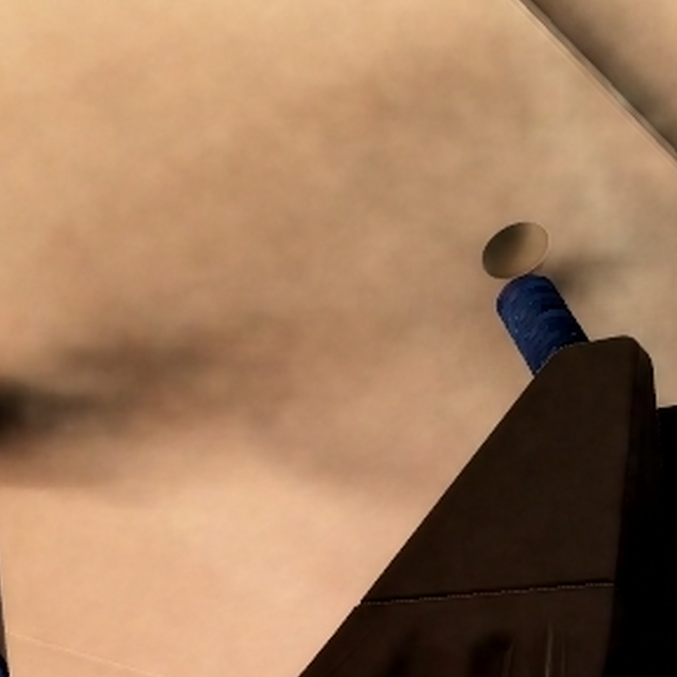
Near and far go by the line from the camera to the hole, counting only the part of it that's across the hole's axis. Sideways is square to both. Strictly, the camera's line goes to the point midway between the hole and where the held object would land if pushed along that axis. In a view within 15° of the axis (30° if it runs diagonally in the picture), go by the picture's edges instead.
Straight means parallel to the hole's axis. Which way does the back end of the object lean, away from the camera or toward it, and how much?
Toward the camera, 7 degrees.
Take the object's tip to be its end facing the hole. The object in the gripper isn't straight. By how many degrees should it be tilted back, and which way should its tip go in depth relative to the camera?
7°, tip toward the camera
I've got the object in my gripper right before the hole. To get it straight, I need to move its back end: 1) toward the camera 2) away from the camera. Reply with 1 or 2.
2
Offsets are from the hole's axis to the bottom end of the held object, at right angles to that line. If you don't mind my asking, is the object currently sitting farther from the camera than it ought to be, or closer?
farther
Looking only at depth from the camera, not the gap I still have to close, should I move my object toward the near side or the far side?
Toward the near side.
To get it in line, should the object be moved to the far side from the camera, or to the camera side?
To the camera side, 6.3 mm.
